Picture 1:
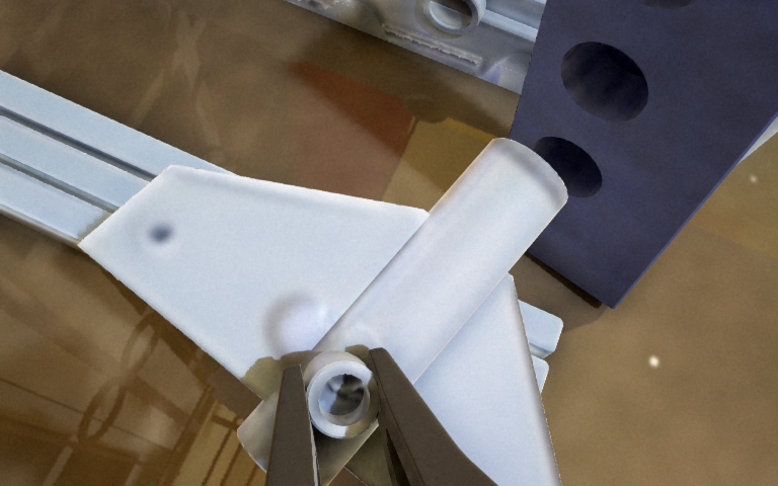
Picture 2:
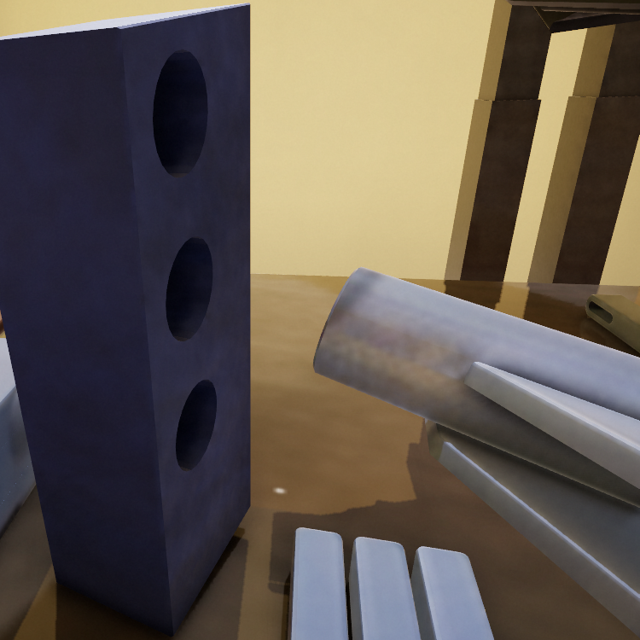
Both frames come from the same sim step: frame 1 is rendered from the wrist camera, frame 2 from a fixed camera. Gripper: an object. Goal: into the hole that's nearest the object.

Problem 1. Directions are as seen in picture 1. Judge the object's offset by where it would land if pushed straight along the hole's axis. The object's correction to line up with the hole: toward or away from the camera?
Toward
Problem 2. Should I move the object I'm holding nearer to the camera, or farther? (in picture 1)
I should move it nearer.
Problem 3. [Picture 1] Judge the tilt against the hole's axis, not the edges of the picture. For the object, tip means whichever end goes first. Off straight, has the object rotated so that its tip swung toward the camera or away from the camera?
Toward the camera
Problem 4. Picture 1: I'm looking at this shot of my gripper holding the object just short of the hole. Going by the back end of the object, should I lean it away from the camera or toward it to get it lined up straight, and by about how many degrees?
Toward the camera, 13°
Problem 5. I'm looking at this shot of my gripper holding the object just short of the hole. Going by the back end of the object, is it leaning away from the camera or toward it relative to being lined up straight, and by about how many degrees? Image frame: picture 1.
Away from the camera, 13°
